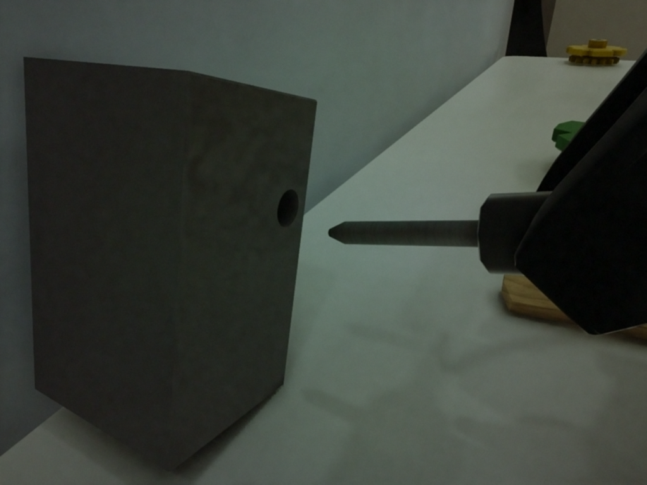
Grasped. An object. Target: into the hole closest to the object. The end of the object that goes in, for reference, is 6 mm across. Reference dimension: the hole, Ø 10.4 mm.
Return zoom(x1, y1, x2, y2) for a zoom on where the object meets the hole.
zoom(240, 130, 430, 320)
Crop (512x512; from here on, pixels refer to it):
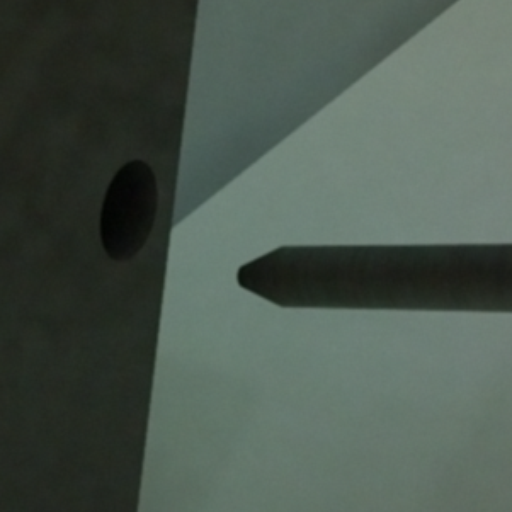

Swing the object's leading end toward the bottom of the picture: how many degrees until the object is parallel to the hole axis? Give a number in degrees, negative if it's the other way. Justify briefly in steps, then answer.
Leading end at (240, 276)
20 mm back along its center line: (430, 277)
If it were straight, that would be at (432, 324)
The difference has a component of 44.9 px toward the top of the picture
At about 11.08 px/mm, that's 44.9 / 11.08 = 4.1 mm
Its rear end leans asin(4.1 / 20) = 12° that way, so its leading end points toward the bottom of the picture
=> -12

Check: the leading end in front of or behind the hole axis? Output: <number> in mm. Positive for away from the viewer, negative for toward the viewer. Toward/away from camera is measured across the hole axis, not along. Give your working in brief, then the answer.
Leading end at (240, 276), hole at (129, 211)
Gap along the axis ≈ 12.2 mm
Pushed straight in, it lands at (136, 250)
Its miss has a component of 16.0 px away from the viewer
Scale that way ≈ 5.08 px/mm
Offset = 16.0 / 5.08 = 3.1 mm
=> 3.1

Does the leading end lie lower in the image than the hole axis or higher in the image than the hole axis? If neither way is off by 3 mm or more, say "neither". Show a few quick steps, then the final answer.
Leading end at (240, 276), hole at (129, 211)
Gap along the axis ≈ 12.2 mm
Pushed straight in, it lands at (136, 250)
Its miss has a component of 36.7 px toward the bottom of the picture
Scale that way ≈ 9.86 px/mm
Offset = 36.7 / 9.86 = 3.7 mm
=> Lower

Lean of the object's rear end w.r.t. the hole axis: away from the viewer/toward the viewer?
Toward
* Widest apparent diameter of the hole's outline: 103 px
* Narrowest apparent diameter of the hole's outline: 54 px
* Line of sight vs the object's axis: 58°
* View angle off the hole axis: 59°
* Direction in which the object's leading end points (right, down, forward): [-0.84, -0.02, 0.54]
